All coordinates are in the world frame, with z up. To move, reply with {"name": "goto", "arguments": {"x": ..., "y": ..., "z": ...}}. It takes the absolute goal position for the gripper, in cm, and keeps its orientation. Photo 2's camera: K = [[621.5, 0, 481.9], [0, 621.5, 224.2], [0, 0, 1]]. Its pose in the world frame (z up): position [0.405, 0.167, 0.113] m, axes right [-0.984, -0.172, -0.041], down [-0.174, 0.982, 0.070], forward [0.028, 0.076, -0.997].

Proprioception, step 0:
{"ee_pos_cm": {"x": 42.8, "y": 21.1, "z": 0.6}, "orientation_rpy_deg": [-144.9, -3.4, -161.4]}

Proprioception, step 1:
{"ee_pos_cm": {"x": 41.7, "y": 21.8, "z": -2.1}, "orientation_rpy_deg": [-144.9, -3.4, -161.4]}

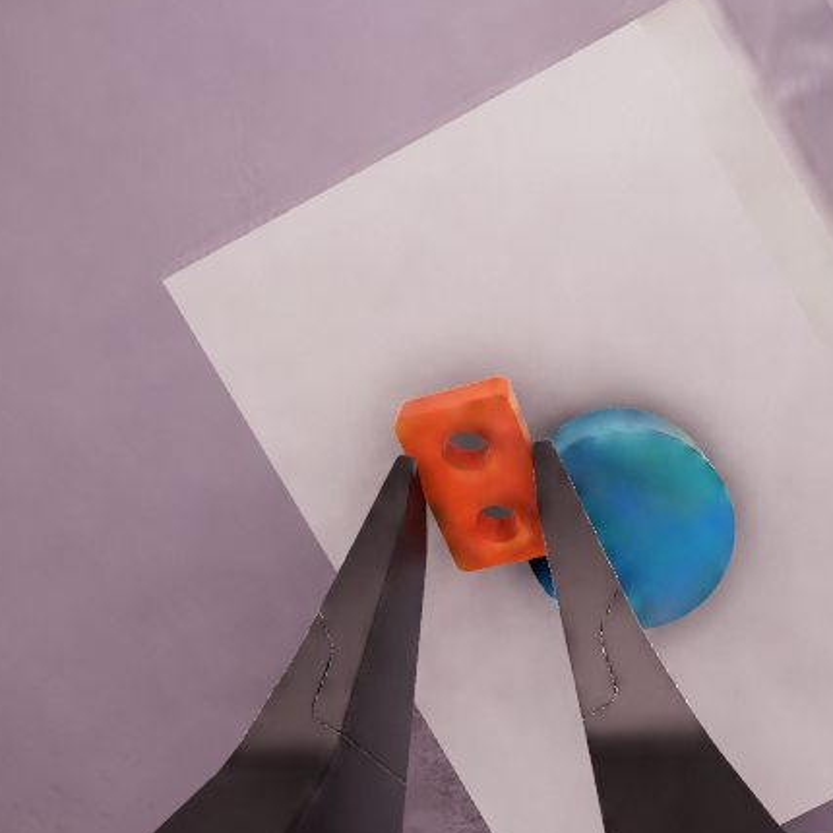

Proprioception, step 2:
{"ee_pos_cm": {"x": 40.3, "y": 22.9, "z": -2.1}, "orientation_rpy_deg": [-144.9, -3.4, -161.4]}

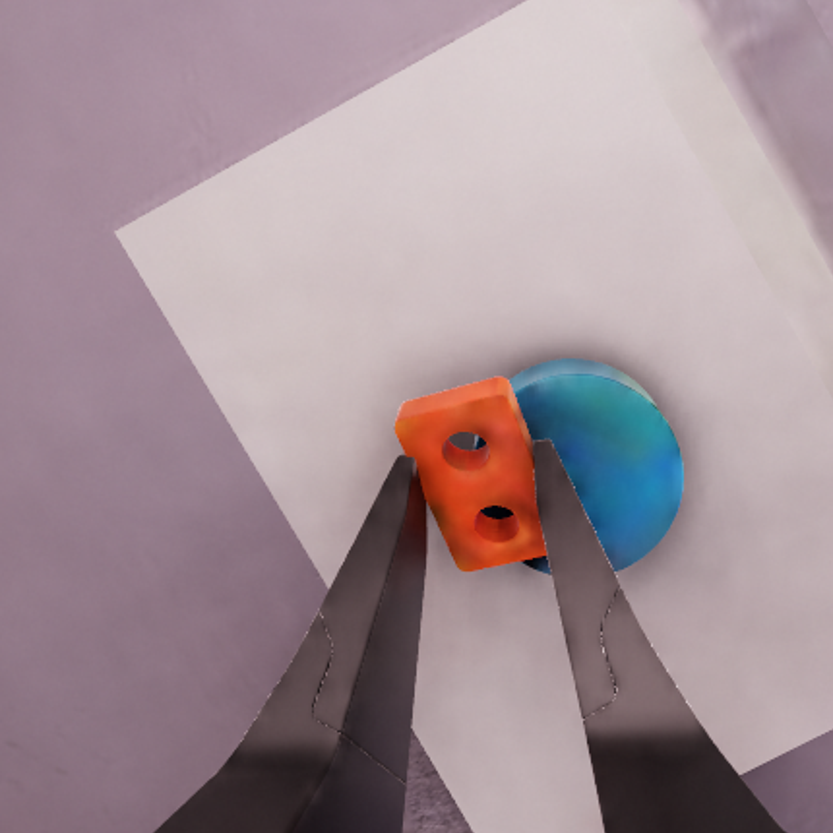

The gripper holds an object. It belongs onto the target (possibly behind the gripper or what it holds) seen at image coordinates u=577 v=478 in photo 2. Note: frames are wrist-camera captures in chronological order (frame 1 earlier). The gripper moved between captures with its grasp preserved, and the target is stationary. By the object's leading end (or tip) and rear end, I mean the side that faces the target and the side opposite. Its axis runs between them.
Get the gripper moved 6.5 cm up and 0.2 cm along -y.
{"name": "goto", "arguments": {"x": 40.3, "y": 22.7, "z": 4.4}}
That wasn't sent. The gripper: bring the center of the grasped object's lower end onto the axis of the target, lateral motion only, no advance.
{"name": "goto", "arguments": {"x": 38.0, "y": 23.2, "z": -2.1}}
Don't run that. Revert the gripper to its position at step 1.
{"name": "goto", "arguments": {"x": 41.7, "y": 21.8, "z": -2.1}}
